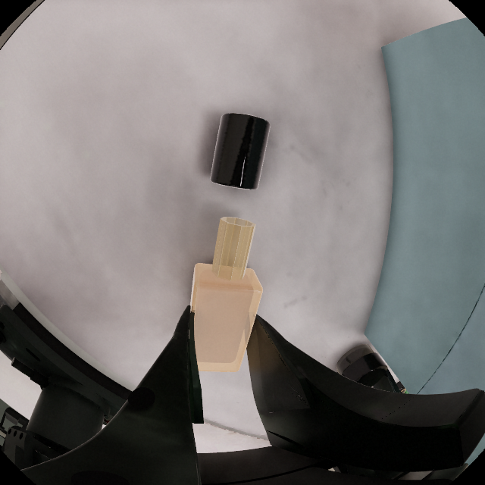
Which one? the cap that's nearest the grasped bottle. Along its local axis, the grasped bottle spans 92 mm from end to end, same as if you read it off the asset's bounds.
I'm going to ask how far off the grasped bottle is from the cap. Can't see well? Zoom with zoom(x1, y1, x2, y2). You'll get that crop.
zoom(130, 170, 350, 390)
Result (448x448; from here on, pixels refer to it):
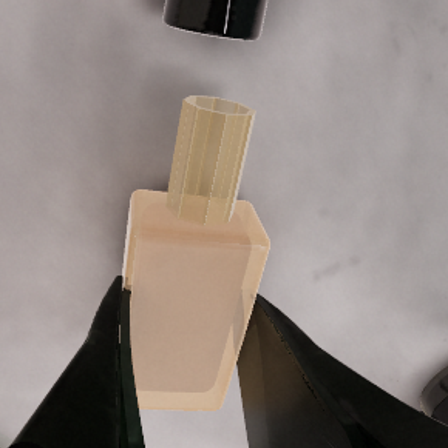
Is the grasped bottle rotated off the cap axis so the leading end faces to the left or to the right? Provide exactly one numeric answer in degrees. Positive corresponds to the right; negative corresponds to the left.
1
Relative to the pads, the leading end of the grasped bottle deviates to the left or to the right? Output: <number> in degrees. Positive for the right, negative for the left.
0
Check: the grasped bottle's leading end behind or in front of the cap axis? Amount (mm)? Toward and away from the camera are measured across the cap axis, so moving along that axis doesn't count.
Hard to tell from this view: probably between 7.0 mm in front and 7.0 mm behind. A closer look or another angle would help.
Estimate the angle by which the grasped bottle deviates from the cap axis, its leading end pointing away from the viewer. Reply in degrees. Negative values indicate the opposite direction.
3
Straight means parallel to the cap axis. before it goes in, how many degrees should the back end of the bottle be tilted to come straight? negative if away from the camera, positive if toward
-3°
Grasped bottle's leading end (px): (220, 105)
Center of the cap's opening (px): (211, 31)
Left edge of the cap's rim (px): (169, 24)
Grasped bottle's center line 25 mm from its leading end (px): (200, 204)
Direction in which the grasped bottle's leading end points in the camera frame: [0.19, -0.93, -0.30]
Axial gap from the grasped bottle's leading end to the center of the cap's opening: 15.9 mm
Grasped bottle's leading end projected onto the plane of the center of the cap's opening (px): (233, 35)
